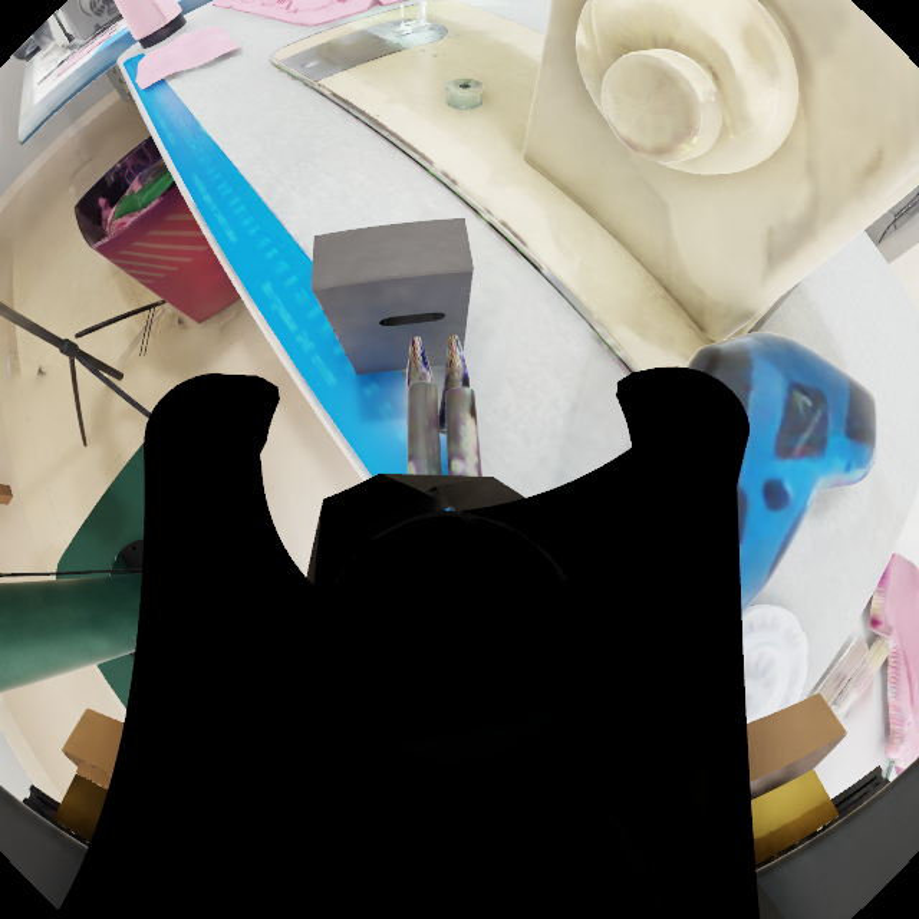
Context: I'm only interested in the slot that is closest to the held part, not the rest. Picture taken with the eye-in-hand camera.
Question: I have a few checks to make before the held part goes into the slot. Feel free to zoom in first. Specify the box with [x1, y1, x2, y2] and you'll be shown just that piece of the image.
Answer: [320, 240, 550, 470]
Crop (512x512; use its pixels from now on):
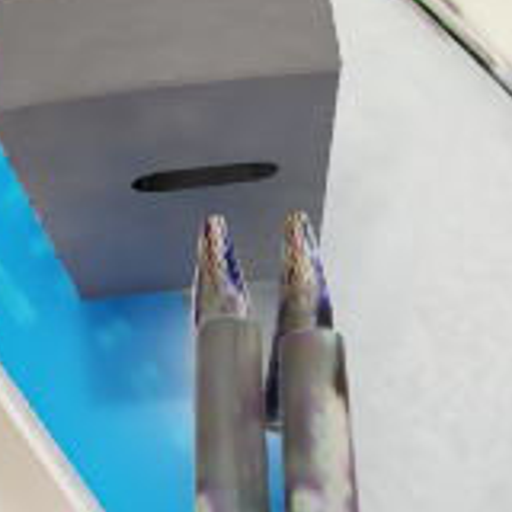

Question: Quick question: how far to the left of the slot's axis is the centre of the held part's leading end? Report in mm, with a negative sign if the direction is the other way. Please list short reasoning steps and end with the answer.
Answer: Leading end at (255, 215), slot at (204, 177)
Gap along the axis ≈ 6.0 mm
Pushed straight in, it lands at (250, 172)
Its miss has a component of 45.9 px right
Scale that way ≈ 8.12 px/mm
Offset = 45.9 / 8.12 = 5.7 mm
Answer: -5.7

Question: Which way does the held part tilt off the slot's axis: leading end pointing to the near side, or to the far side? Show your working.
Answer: If it were straight, the held part would be seen about 63° from end-on
It's seen about 53° from end-on
Its rear end leans 63 - 53 = 10° to the near side, so its leading end points to the far side
Answer: Far side

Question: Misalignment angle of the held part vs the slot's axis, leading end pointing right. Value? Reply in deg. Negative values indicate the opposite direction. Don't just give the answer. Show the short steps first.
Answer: Leading end at (255, 215)
30 mm back along its center line: (264, 443)
If it were straight, that would be at (282, 455)
The difference has a component of 17.5 px left
At about 9.16 px/mm, that's 17.5 / 9.16 = 1.9 mm
Its rear end leans asin(1.9 / 30) = 4° that way, so its leading end points right
Answer: +4

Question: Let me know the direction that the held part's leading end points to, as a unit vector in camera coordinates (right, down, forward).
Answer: [-0.06, -0.94, 0.33]

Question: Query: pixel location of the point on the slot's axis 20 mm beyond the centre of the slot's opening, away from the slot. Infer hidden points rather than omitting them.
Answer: (218, 327)

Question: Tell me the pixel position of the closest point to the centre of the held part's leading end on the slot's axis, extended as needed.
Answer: (208, 220)
